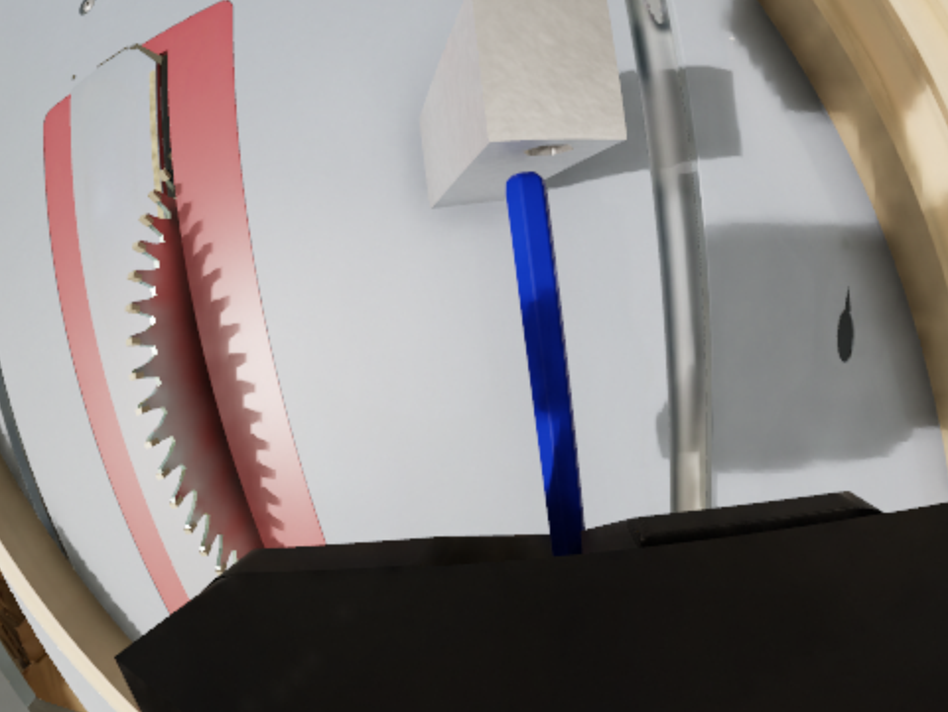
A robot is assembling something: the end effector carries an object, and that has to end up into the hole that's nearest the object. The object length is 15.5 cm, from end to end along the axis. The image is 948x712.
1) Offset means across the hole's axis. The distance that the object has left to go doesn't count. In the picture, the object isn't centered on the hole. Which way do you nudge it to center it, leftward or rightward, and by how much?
Rightward, 4 mm
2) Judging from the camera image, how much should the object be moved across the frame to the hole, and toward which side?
4 mm toward the right
